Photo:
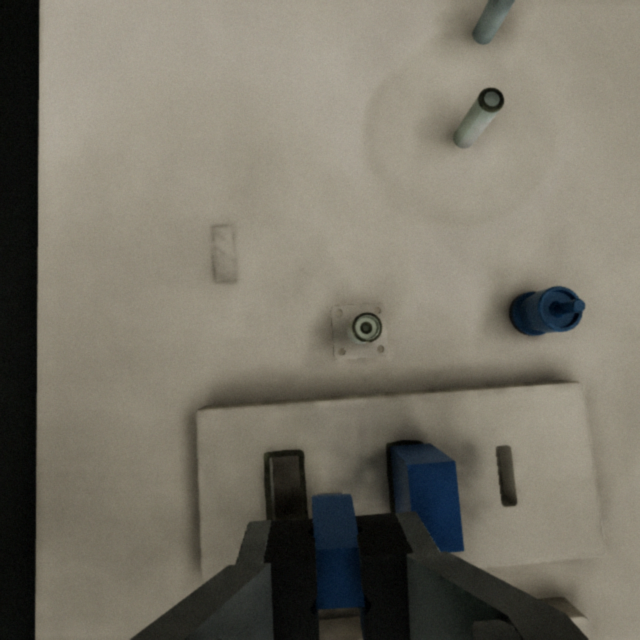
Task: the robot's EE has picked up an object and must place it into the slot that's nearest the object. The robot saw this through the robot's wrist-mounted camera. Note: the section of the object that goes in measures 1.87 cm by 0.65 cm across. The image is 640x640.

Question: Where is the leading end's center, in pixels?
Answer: (331, 532)
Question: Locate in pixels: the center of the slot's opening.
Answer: (285, 493)
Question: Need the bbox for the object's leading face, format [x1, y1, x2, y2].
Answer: [317, 492, 346, 574]
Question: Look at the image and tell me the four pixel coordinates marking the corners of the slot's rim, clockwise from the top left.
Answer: (268, 457), (298, 455), (303, 529), (272, 532)
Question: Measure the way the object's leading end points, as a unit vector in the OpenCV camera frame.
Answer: [-0.02, 0.25, 0.97]
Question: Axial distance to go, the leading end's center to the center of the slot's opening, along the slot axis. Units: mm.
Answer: 9.8 mm
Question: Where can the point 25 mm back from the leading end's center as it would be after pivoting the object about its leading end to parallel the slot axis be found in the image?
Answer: (340, 596)
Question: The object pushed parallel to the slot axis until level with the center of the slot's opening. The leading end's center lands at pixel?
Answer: (329, 515)
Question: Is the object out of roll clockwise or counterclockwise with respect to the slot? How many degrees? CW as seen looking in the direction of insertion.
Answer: clockwise, 2°
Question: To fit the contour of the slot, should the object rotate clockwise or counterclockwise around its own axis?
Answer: counterclockwise
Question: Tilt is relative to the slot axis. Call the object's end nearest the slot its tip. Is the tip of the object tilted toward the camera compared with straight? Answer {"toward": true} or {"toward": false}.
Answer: {"toward": false}
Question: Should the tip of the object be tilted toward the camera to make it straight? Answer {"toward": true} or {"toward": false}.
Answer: {"toward": true}
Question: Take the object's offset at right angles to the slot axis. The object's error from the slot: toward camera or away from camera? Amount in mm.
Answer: Away from camera, 6.3 mm.
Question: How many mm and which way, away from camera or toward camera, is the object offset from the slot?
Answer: 6.3 mm away from the camera.
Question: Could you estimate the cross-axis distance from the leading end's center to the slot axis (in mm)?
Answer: 13.9 mm
